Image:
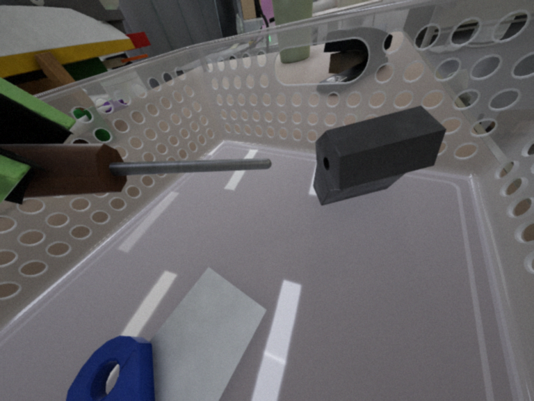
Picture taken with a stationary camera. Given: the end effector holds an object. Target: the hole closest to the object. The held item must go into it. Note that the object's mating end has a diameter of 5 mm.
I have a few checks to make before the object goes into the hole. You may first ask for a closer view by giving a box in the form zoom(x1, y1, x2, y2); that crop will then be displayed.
zoom(230, 80, 380, 230)
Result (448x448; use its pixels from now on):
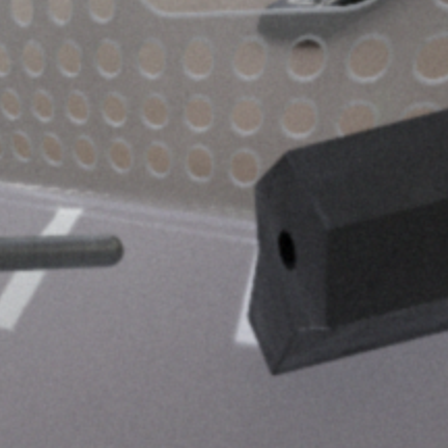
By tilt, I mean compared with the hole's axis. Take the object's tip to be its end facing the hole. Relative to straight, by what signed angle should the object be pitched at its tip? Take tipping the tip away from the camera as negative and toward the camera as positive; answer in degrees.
+12.6°
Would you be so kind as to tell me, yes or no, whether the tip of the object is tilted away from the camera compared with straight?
Yes
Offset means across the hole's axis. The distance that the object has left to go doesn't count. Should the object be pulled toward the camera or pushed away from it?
pulled
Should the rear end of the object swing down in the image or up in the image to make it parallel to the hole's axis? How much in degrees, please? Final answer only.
Down, 11.4 degrees
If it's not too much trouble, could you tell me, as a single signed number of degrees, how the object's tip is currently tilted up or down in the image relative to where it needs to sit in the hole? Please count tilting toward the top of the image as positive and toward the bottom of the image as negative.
-11.4°
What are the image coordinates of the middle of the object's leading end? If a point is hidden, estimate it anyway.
(123, 250)
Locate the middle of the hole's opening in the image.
(286, 250)
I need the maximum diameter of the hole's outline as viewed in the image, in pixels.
41 px
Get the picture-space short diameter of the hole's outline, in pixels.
15 px
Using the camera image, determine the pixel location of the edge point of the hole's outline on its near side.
(294, 249)
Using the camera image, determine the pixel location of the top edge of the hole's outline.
(282, 230)
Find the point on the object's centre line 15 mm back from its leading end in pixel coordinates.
(26, 253)
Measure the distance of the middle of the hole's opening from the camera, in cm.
8.2 cm
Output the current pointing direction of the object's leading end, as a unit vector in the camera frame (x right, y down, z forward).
[0.97, -0.09, 0.23]
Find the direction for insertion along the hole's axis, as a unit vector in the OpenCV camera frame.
[0.97, -0.25, -0.01]
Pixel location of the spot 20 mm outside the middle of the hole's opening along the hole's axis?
(158, 284)
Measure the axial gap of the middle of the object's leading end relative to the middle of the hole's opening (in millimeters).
24 mm
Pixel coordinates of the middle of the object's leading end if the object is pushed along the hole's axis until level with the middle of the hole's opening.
(270, 211)
